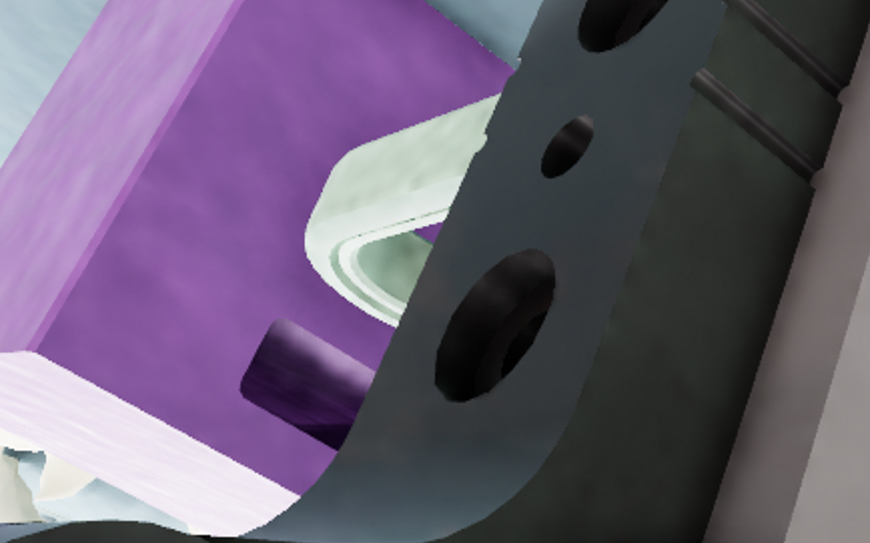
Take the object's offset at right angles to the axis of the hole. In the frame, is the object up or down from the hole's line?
It's up from the line in the frame.

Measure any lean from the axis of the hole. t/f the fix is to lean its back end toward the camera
true

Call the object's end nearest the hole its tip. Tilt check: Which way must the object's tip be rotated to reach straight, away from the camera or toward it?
The tip must be rotated 4° away from the camera.

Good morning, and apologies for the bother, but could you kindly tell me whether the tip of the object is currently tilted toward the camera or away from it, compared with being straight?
Toward

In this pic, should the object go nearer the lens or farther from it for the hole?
Farther

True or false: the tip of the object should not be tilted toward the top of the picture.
False

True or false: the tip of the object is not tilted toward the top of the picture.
True

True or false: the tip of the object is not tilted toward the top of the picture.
True
